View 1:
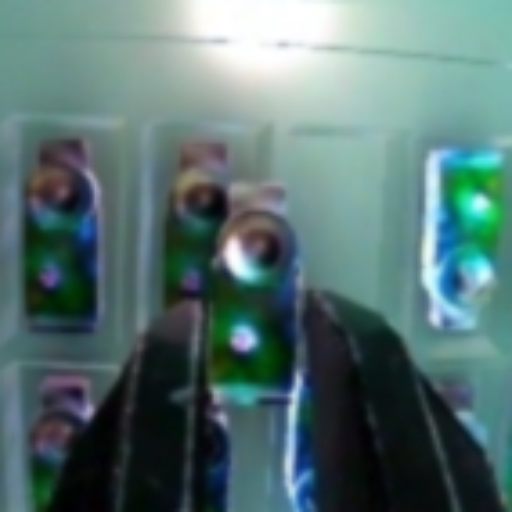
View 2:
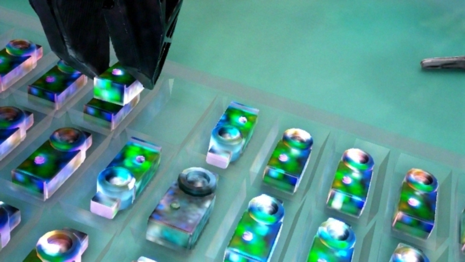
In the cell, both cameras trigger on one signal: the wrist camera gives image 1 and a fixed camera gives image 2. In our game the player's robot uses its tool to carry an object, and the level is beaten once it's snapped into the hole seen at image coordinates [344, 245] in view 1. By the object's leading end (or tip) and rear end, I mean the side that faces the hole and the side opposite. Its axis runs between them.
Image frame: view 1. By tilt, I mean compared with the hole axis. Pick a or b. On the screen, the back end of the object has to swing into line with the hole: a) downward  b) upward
a

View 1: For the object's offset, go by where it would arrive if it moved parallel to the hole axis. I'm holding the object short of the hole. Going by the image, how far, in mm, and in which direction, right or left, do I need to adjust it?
16.7 mm, right

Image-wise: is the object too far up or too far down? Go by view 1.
Too far down

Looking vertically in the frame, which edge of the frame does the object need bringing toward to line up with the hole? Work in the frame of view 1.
The top edge

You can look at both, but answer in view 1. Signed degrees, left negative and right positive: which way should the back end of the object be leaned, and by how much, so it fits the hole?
+3°

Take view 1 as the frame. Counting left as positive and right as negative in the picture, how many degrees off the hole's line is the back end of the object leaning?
3°

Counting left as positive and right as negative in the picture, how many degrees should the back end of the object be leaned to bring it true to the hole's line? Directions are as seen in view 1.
-3°
